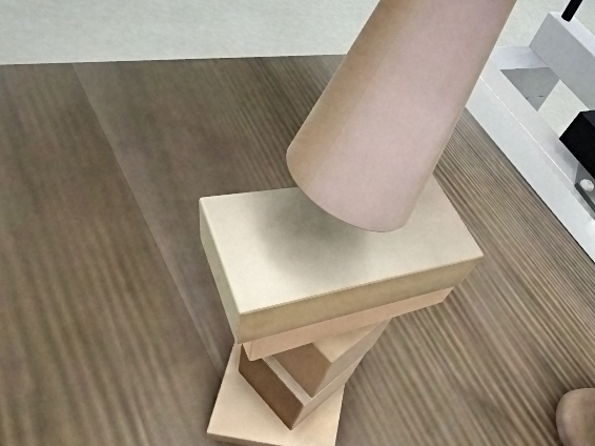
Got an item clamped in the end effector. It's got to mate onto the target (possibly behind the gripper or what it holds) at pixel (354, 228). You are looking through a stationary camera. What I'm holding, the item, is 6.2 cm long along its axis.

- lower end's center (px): [349, 187]
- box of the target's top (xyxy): [197, 170, 486, 313]
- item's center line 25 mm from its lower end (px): [416, 41]
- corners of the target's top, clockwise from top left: [197, 196], [432, 170], [486, 255], [239, 313]
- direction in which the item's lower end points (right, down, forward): [-0.41, 0.62, 0.67]
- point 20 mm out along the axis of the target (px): [382, 161]
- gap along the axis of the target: 20.5 mm
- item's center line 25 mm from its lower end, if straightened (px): [398, 48]
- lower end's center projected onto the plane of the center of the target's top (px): [325, 256]
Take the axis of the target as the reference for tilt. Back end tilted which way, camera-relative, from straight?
Away from the camera.
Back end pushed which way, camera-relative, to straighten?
Toward the camera.
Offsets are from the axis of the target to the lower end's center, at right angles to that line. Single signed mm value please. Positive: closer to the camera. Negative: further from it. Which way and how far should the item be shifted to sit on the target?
-10.7
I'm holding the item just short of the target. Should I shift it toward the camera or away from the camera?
I should shift it away from the camera.
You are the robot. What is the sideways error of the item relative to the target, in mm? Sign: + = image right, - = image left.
-3.8 mm
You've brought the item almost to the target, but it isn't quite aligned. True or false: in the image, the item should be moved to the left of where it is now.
False
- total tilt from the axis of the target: 12.3°
